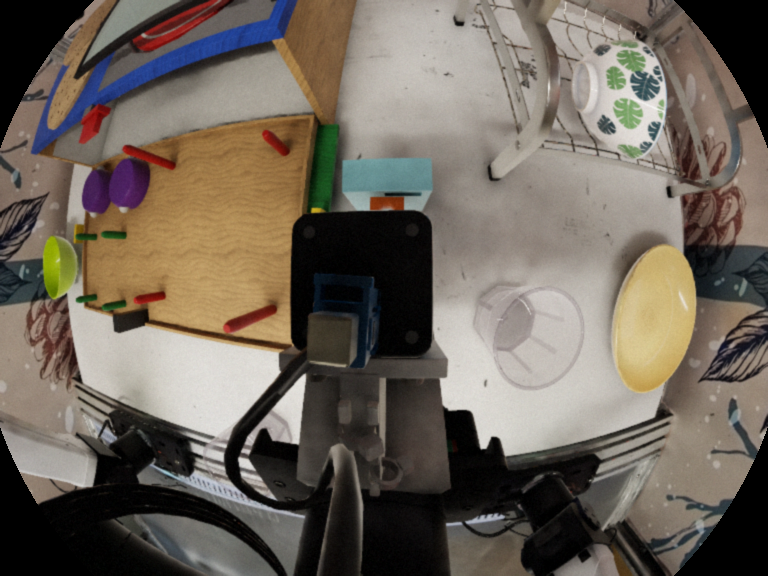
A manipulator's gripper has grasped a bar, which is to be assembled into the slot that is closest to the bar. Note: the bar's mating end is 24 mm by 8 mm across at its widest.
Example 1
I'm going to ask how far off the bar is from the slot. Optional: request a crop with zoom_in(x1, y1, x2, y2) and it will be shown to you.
zoom_in(330, 150, 440, 260)
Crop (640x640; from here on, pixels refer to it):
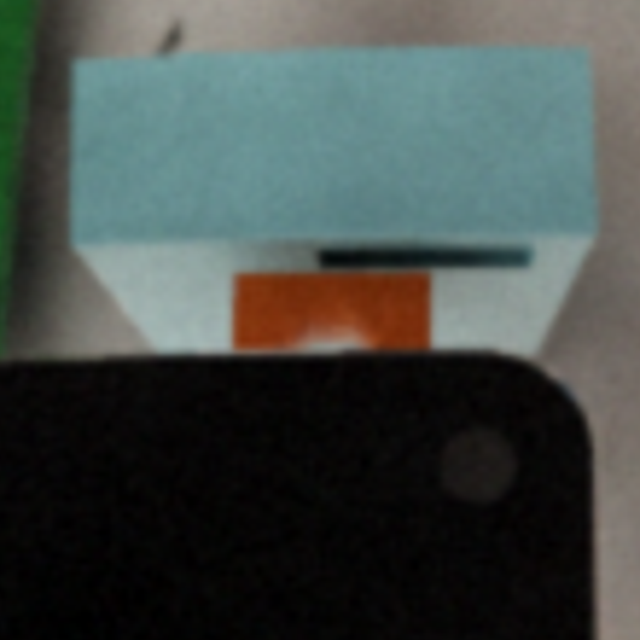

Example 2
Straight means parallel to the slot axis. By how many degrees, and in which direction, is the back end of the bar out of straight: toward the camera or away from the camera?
6°, toward the camera

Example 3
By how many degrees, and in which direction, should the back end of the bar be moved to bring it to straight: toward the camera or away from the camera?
6°, away from the camera

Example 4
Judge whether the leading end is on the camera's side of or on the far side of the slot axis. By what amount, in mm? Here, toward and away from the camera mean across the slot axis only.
Hard to tell from this view: somewhere between 13 mm to the camera's side and 1 mm to the far side. A closer look or another angle would help.

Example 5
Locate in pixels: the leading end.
[332, 281]

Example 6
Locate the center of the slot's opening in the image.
[425, 257]

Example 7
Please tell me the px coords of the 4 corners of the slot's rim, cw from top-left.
[315, 248], [538, 246], [530, 267], [319, 269]

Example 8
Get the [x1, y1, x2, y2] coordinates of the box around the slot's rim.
[315, 246, 538, 269]

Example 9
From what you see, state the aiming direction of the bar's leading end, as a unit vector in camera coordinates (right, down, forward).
[0.01, -1.00, 0.01]

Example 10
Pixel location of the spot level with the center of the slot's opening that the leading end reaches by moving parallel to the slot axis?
[332, 254]
